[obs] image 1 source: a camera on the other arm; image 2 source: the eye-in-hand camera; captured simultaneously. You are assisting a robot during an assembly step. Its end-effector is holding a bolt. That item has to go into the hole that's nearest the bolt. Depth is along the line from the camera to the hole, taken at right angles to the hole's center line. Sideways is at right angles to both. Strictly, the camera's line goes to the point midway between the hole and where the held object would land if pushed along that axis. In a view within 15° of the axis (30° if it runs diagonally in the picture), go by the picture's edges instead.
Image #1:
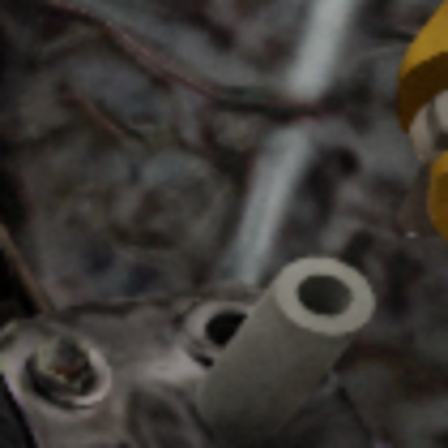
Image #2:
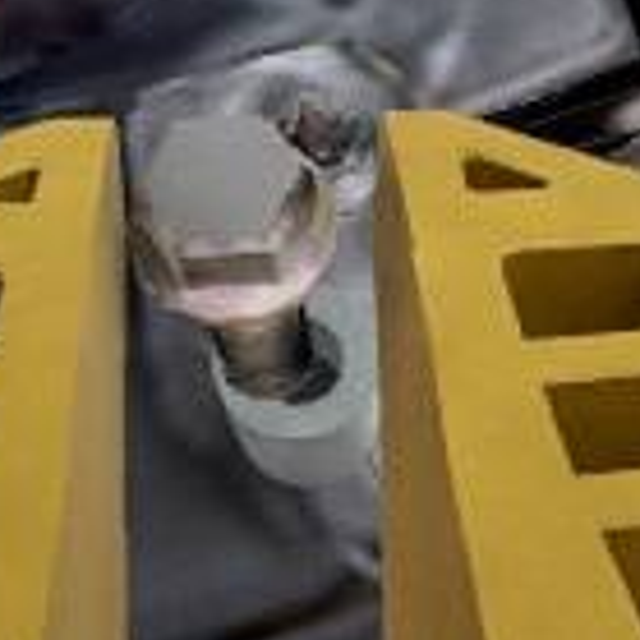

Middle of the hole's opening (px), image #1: (324, 295)
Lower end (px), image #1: (422, 222)
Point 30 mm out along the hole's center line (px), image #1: (419, 172)
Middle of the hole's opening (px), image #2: (297, 359)
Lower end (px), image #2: (268, 363)
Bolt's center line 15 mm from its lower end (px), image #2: (247, 276)
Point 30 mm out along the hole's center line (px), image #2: (280, 269)
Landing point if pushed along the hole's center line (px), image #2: (281, 411)
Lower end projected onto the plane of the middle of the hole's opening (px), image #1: (357, 303)

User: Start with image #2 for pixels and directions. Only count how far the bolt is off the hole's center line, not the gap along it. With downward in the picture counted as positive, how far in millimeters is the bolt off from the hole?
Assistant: +4.9 mm

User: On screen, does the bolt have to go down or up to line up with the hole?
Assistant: Up

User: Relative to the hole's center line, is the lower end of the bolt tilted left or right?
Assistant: Right

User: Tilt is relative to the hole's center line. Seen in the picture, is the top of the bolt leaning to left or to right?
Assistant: left

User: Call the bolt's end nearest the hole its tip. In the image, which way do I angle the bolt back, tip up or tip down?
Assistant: Tip up

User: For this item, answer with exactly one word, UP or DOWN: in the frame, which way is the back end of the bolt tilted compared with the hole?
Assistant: UP
